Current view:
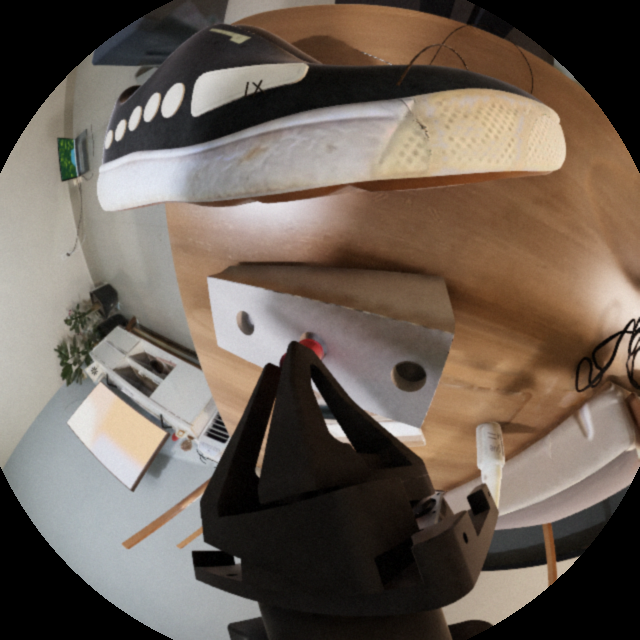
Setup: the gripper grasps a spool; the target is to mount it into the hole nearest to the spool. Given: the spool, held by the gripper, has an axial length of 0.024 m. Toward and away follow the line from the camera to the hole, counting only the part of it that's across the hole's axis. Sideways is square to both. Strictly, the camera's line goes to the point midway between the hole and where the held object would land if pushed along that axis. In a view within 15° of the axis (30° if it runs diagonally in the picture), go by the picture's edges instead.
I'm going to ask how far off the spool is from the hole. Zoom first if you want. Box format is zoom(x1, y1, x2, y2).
zoom(260, 300, 360, 400)
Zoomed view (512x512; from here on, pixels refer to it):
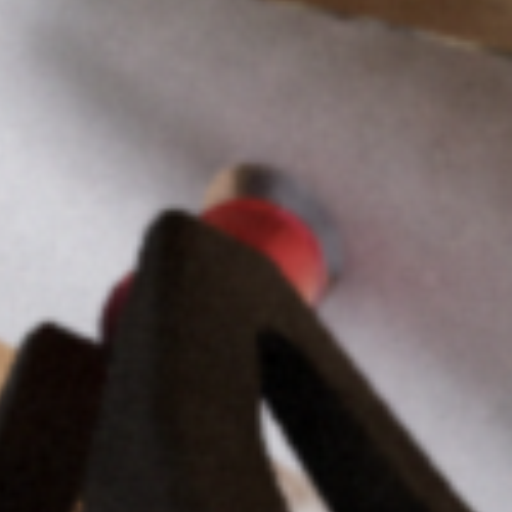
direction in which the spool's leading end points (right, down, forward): [0.27, -0.20, 0.94]
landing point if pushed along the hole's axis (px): (276, 250)
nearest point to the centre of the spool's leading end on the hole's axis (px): (246, 258)
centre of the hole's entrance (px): (269, 238)
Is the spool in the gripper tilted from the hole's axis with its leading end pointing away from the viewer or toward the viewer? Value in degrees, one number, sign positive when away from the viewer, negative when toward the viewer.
18
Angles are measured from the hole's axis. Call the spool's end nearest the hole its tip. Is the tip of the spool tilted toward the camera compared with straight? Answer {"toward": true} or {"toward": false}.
{"toward": false}
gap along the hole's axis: 5.1 mm
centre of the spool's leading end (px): (253, 269)
